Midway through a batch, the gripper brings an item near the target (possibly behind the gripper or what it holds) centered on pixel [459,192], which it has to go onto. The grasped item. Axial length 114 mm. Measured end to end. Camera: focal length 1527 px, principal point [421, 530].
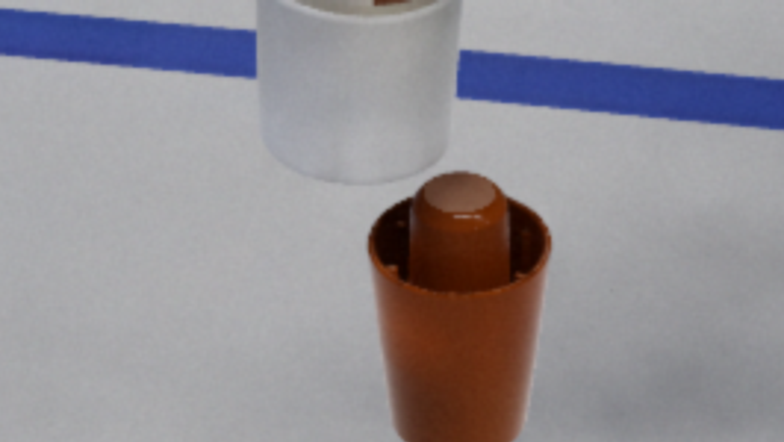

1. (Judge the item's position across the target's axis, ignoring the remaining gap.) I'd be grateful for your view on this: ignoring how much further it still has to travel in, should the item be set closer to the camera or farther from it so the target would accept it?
closer

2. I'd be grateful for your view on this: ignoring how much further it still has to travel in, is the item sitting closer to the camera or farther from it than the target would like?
farther

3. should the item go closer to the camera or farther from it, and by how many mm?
closer to the camera, 2 mm

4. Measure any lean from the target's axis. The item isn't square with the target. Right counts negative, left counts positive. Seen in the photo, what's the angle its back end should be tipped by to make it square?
4.0°

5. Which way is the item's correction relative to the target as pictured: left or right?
Right

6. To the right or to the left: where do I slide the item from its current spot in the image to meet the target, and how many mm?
To the right, 10 mm

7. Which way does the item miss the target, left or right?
left
